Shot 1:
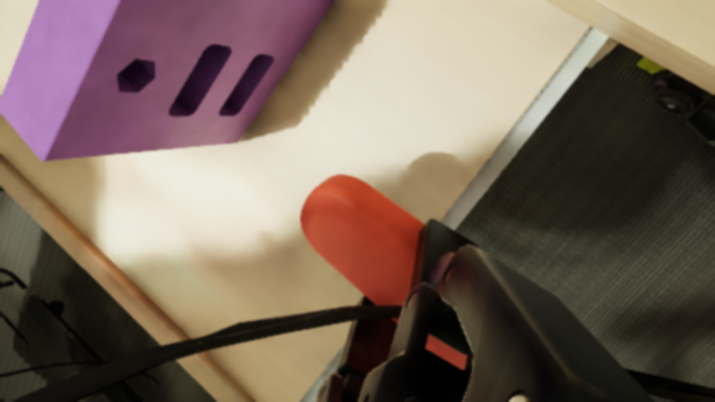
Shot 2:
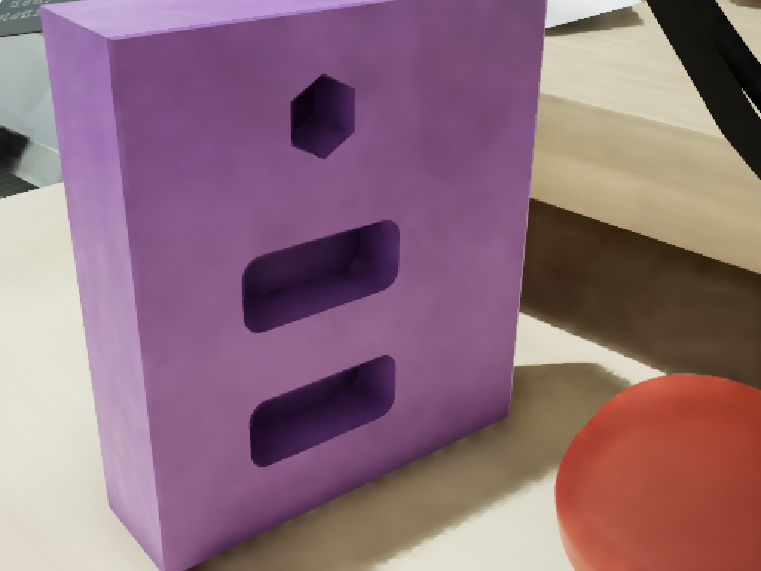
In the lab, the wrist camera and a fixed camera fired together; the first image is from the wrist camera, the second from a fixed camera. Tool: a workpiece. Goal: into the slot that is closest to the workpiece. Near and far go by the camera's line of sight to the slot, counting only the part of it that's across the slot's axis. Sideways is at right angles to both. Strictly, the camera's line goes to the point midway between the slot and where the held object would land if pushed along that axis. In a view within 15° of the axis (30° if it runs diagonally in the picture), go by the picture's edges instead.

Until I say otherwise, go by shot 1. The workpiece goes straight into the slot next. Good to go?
No. Tilt the workpiece's tail end 7 degrees left, pivoting on its leading end. Twist it 21 degrees clockwise, as seen from its tail end. Then push it straight in.
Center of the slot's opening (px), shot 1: (199, 82)
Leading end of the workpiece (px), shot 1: (311, 195)
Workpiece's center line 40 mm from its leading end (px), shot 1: (390, 258)
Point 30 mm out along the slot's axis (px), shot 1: (246, 130)
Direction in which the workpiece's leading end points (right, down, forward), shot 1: [-0.78, -0.61, 0.15]
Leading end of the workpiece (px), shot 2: (589, 440)
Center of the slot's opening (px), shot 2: (325, 274)
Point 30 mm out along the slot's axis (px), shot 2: (421, 335)
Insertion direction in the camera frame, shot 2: [-0.61, -0.37, 0.70]
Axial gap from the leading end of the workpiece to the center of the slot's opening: 69.5 mm
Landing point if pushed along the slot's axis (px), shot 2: (326, 274)
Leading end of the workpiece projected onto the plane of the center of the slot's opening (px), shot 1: (200, 81)
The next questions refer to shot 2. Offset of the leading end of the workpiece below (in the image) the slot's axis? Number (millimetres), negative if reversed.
-0.2
